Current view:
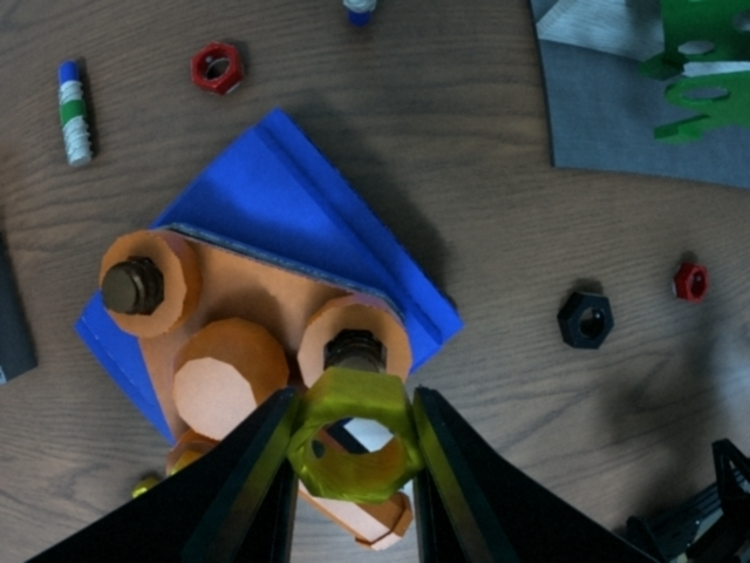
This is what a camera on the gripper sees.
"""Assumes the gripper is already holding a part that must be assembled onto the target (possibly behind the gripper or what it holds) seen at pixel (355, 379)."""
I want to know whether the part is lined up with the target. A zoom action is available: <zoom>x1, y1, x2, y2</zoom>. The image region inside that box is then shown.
<zoom>270, 320, 480, 530</zoom>
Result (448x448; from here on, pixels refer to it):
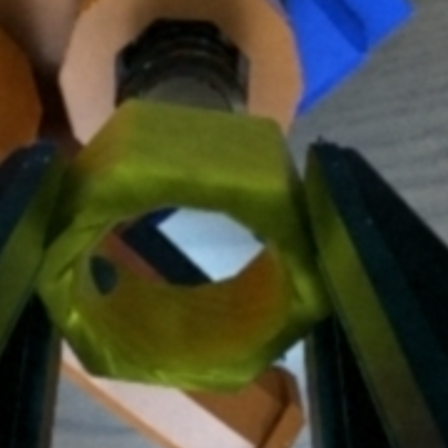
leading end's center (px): (183, 213)
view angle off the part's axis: 33.8 deg
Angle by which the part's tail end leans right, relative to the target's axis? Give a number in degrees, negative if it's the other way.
-1.6
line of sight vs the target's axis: 22.2 deg
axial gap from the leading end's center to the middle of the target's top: 28.1 mm
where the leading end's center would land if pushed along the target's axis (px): (182, 127)
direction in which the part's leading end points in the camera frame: [-0.03, -0.23, 0.97]
